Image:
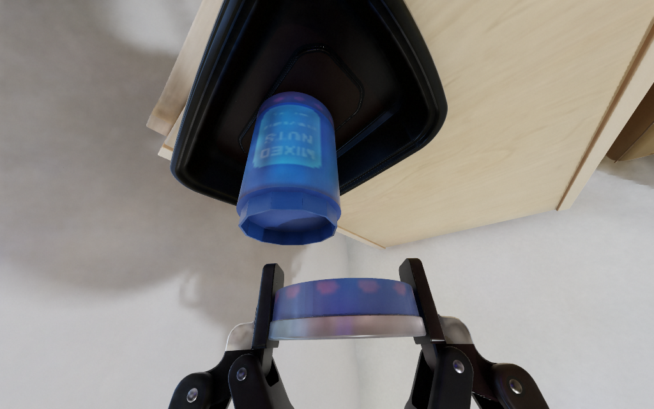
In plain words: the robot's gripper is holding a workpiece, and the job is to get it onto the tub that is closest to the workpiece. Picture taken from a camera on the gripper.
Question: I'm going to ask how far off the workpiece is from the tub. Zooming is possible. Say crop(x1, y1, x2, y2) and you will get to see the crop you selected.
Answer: crop(90, 40, 440, 390)
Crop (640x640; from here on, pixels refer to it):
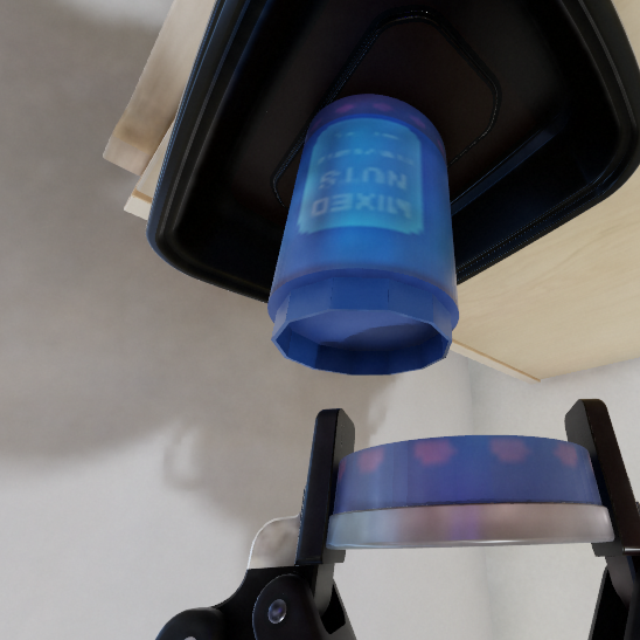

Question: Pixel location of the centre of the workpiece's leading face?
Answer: (462, 464)

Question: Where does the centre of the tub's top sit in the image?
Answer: (365, 350)

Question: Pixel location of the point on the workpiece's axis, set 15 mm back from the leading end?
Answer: (465, 523)

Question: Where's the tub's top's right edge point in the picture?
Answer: (451, 348)

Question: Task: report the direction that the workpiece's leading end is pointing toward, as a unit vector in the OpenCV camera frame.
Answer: [-0.02, -0.82, 0.57]

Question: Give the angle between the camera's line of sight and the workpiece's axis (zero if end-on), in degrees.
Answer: 81°

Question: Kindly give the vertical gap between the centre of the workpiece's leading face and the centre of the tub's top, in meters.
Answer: 0.0415 m

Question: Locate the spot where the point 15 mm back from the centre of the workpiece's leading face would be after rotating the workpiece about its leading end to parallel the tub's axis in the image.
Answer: (466, 523)

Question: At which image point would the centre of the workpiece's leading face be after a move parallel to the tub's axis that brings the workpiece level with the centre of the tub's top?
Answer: (453, 339)

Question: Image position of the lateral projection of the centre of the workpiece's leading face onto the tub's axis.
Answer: (358, 471)

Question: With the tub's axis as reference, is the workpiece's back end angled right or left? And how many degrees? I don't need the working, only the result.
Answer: left, 1°

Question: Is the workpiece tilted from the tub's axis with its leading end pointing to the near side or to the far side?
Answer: far side

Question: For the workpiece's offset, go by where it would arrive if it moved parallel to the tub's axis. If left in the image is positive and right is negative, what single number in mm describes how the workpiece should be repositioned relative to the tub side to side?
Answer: +32.5 mm

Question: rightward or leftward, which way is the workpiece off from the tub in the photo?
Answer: rightward

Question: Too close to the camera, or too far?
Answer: Too close.
